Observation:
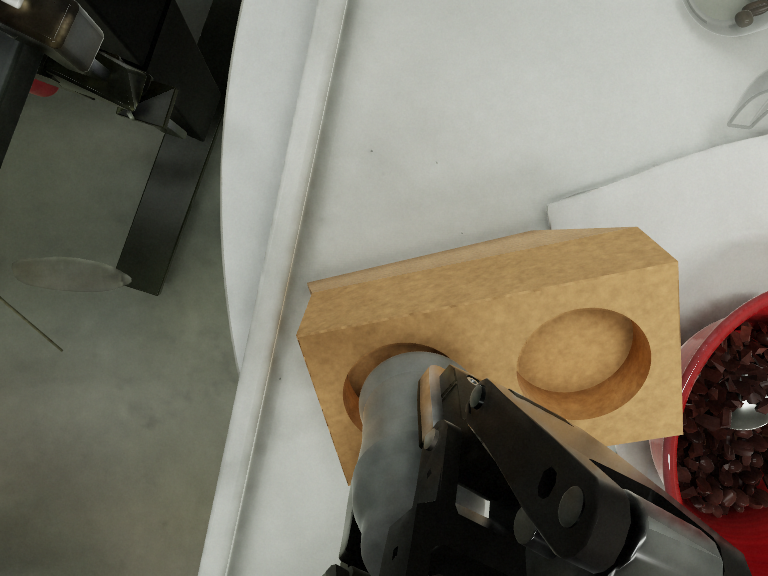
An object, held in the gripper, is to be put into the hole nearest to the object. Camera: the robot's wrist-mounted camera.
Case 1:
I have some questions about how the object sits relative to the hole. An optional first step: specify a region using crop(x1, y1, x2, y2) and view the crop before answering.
crop(250, 260, 560, 570)
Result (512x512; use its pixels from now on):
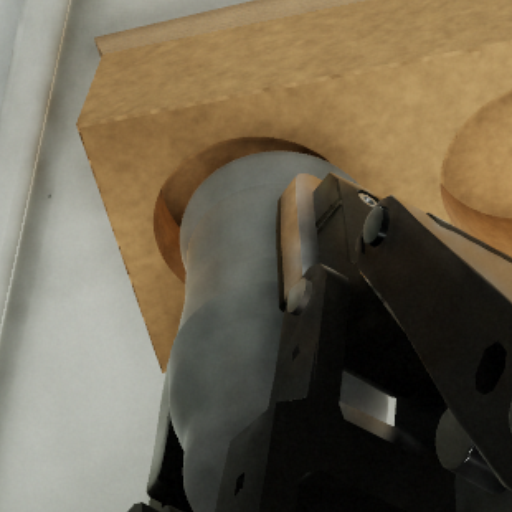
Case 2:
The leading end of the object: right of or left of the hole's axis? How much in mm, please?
right, 5.2 mm
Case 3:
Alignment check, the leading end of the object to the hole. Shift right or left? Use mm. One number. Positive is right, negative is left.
-5.2
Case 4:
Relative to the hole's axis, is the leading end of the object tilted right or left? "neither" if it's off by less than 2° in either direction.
neither
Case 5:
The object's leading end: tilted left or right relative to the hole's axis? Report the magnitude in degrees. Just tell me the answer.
right, 1°
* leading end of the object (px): [280, 238]
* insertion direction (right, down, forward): [0.04, -0.41, 0.91]
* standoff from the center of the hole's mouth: 4.2 mm
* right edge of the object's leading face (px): [381, 240]
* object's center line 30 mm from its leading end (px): [278, 326]
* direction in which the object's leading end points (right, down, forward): [0.07, -0.36, 0.93]
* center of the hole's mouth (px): [256, 226]
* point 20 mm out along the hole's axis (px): [256, 285]
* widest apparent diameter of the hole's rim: 208 px
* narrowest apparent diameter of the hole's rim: 172 px
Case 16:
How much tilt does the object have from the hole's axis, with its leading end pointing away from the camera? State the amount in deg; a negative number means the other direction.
+4
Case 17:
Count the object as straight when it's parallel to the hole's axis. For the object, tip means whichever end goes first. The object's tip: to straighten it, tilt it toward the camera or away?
Toward, by 4°.
